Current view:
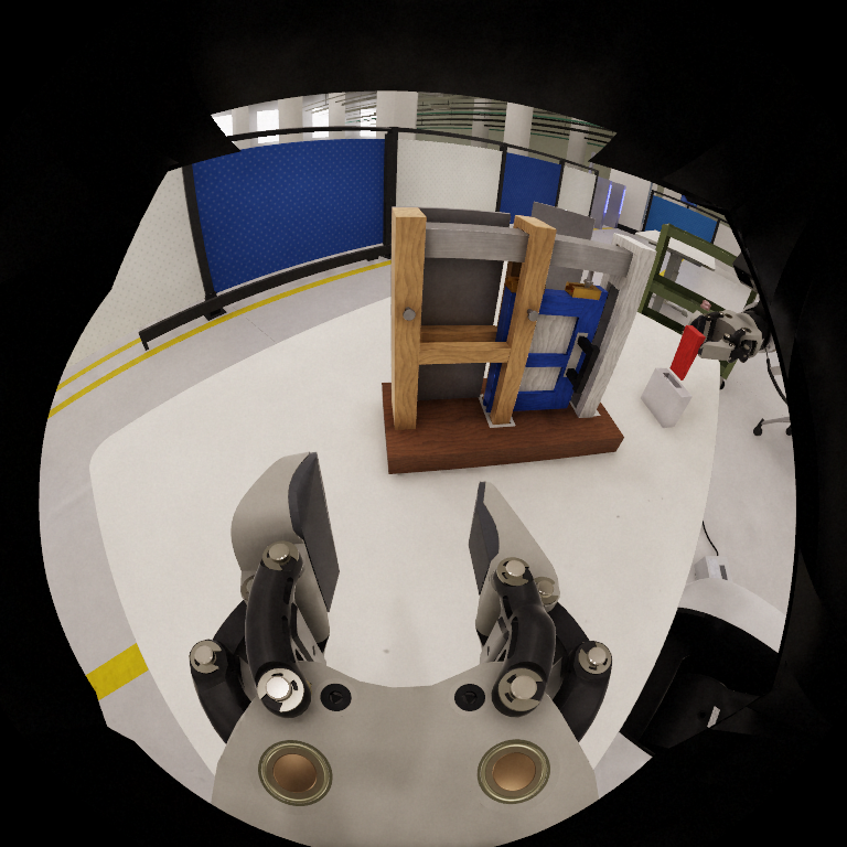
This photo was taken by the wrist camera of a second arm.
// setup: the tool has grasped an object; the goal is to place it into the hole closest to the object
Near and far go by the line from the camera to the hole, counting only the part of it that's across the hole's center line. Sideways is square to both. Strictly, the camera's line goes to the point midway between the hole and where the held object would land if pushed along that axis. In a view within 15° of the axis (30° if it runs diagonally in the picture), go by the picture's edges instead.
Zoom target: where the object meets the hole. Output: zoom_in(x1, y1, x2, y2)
zoom_in(600, 300, 720, 420)
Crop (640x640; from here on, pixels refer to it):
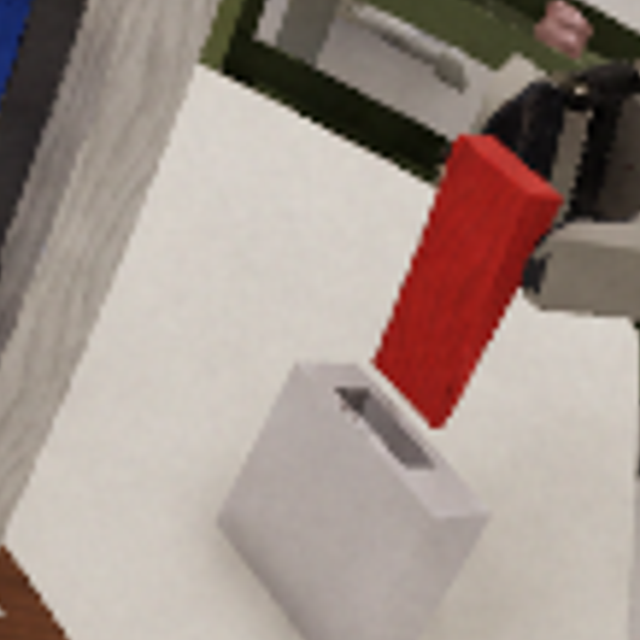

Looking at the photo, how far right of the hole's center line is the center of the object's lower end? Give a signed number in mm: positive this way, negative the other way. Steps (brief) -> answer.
Leading end at [406, 396], hole at [386, 427]
Gap along the axis ≈ 9.3 mm
Pushed straight in, it lands at [391, 426]
Its miss has a component of 3.8 px right
Scale that way ≈ 3.8 px/mm
Offset = 3.8 / 3.8 = 1.0 mm
So: 1.0

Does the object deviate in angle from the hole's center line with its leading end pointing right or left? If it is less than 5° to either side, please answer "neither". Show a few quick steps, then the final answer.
Leading end at [406, 396]
50 mm back along its center line: [483, 228]
If it were straight, that would be at [487, 230]
The difference has a component of 5.1 px left
At about 4.03 px/mm, that's 5.1 / 4.03 = 1.3 mm
Its rear end leans asin(1.3 / 50) = 1° that way, so its leading end points right
So: neither
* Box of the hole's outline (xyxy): [332, 387, 439, 468]
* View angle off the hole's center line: 66°
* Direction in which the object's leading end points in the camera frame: [-0.02, 0.73, 0.69]
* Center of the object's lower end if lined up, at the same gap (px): [401, 398]
